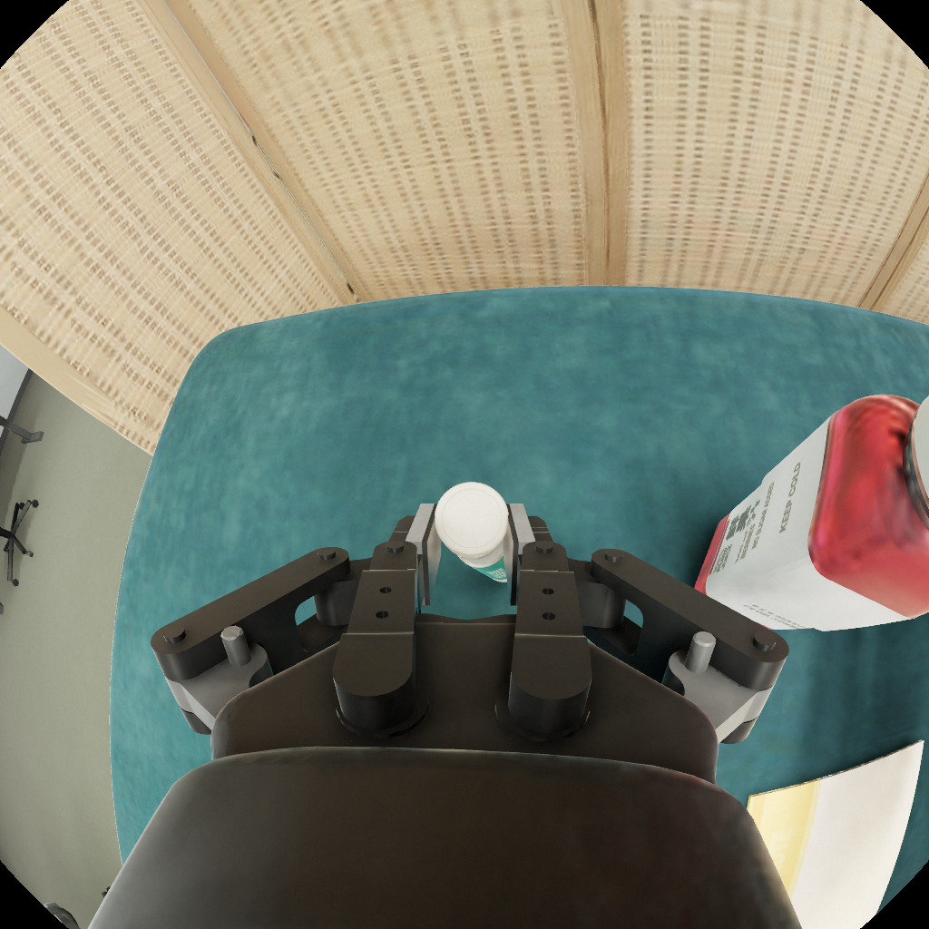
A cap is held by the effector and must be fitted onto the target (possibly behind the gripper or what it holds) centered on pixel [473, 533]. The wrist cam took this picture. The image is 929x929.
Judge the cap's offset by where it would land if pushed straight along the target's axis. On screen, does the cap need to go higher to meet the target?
No
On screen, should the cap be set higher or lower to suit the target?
lower
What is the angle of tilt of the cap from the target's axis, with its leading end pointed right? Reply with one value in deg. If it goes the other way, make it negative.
-13.3
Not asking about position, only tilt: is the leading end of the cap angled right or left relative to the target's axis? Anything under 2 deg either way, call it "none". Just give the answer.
Left
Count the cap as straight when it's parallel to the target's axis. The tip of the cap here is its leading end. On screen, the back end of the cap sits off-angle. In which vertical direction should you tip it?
Up
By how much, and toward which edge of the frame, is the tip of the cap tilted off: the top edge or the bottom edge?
7.1° toward the top edge
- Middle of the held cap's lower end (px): [471, 526]
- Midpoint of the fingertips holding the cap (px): [472, 535]
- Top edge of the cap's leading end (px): [471, 495]
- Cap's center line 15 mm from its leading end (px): [471, 522]
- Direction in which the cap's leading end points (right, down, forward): [0.02, 0.26, 0.97]
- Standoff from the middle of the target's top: 3.8 mm
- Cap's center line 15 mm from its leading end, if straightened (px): [462, 517]
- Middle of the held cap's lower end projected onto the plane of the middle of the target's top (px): [473, 528]
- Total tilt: 15.2 deg
